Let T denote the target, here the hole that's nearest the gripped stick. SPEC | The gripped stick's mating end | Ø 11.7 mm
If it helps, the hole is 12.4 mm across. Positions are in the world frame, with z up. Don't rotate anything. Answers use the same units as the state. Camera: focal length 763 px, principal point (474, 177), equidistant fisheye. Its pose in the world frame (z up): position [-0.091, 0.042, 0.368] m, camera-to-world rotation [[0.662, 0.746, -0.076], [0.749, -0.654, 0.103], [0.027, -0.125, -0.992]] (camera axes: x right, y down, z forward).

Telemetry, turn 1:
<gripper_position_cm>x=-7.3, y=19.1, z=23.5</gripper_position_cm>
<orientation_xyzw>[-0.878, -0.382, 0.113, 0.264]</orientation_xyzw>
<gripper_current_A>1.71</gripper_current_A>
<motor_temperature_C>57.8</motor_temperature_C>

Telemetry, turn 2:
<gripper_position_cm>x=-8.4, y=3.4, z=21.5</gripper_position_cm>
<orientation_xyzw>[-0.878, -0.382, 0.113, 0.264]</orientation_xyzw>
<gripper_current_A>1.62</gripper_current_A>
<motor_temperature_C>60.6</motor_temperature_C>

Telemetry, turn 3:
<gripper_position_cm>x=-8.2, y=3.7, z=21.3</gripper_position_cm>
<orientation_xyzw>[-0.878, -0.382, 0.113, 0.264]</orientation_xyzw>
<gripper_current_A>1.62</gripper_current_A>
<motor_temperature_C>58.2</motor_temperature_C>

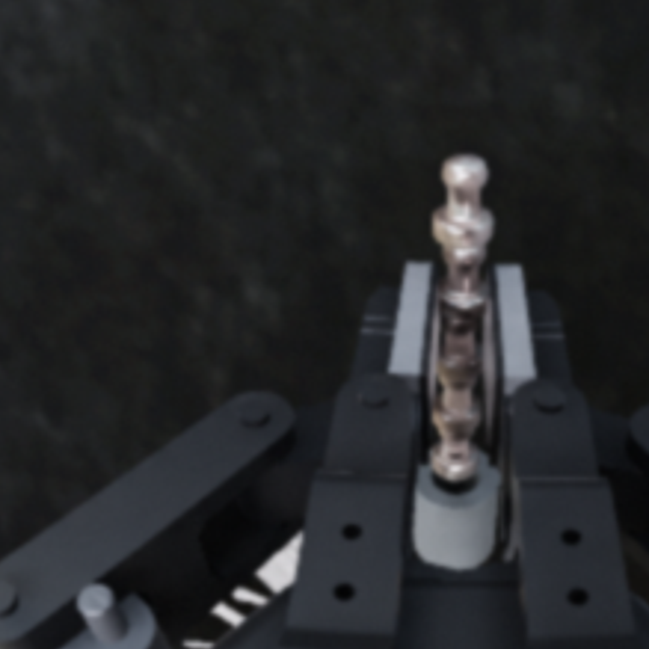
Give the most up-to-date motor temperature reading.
58.2 C
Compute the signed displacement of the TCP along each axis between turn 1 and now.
x=-0.9, y=-15.4, z=-2.2
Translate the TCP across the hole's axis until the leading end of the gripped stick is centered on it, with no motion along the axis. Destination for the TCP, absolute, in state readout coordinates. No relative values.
x=-8.2, y=3.8, z=21.2
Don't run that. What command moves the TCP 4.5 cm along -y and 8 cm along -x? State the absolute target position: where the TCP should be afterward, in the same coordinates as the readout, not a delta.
x=-16.2, y=-0.8, z=21.3
